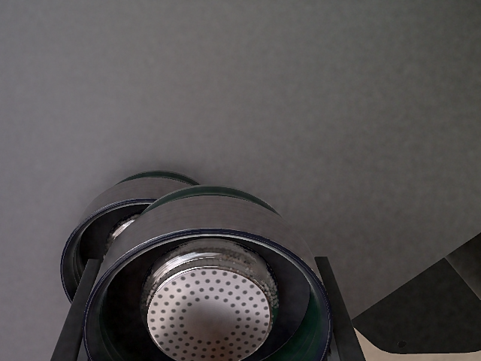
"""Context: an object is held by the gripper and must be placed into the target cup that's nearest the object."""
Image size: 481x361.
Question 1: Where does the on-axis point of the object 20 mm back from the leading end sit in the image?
[210, 297]
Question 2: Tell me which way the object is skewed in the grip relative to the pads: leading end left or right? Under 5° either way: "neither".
neither
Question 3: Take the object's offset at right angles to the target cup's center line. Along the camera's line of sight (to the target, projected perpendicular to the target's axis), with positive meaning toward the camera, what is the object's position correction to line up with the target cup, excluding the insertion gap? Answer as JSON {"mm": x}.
{"mm": -18}
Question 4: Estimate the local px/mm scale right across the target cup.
2.6
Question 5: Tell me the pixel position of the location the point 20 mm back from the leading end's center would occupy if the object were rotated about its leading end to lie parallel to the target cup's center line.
[209, 298]
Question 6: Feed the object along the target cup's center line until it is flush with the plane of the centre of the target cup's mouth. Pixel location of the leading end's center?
[210, 244]
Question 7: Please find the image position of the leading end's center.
[210, 261]
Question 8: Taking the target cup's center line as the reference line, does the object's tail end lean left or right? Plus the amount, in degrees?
0°
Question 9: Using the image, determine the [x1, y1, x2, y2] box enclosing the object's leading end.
[124, 184, 294, 327]
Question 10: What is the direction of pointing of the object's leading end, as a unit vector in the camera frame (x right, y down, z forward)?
[-0.06, -0.40, 0.92]
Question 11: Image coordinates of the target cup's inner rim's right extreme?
[235, 286]
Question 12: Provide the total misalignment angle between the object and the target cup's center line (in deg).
1
